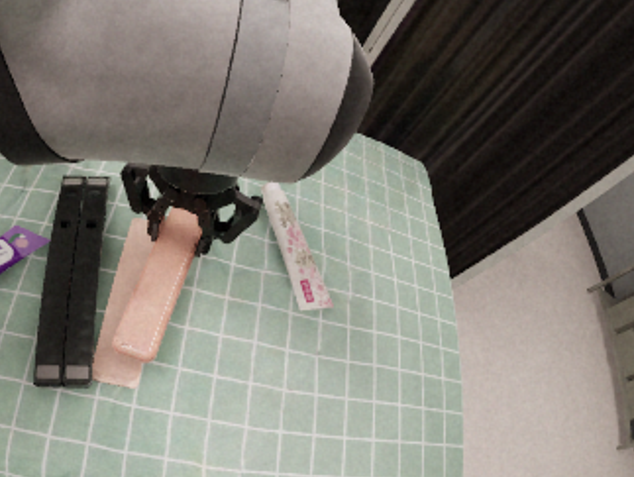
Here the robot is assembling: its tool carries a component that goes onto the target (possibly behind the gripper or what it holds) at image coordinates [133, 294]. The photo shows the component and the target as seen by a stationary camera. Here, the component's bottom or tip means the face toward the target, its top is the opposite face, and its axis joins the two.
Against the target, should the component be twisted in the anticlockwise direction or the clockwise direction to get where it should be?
anticlockwise
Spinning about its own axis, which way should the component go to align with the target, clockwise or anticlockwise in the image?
It should go anticlockwise.
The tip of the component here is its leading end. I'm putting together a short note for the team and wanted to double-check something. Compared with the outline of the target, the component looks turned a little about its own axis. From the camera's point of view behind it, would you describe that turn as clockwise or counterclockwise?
Clockwise
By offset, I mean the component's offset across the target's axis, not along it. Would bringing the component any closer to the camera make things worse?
No
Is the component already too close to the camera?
No
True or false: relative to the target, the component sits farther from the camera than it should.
True
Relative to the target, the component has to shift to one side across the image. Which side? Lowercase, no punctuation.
left
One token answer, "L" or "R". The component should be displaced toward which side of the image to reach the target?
L
